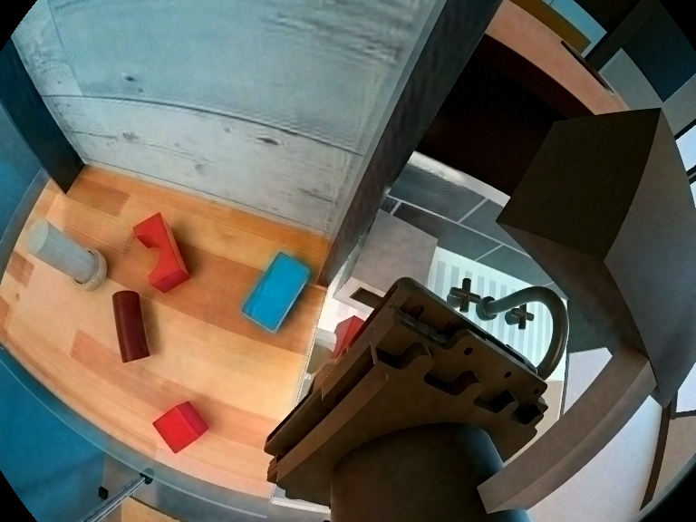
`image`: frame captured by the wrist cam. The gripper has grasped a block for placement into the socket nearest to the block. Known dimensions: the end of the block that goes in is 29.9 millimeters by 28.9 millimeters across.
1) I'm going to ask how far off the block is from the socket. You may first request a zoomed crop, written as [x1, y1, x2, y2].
[330, 260, 440, 370]
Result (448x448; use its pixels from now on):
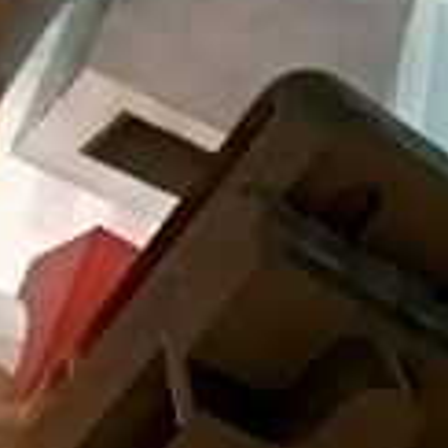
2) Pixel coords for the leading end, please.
x=132, y=278
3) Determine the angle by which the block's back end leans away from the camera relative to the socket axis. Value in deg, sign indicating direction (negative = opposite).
-9
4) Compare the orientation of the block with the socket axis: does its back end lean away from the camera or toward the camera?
Toward
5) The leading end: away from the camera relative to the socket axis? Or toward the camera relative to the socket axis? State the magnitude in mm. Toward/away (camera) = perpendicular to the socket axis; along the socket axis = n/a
Can't tell exactly from this view: probably between 7.0 mm toward and 3.0 mm away. I'd look again from closer, or from another side.
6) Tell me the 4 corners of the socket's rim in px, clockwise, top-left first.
x=86, y=153, x=130, y=116, x=291, y=191, x=228, y=219
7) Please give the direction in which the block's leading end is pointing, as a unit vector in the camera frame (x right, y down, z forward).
[0.36, -0.76, 0.54]
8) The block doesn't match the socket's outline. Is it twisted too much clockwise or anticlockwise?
clockwise
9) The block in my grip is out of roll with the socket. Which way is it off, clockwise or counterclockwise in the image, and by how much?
Clockwise, by 9°.
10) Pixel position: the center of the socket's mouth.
x=183, y=172
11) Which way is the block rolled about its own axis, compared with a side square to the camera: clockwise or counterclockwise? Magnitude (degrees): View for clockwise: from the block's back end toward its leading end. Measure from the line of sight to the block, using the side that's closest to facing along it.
22° clockwise
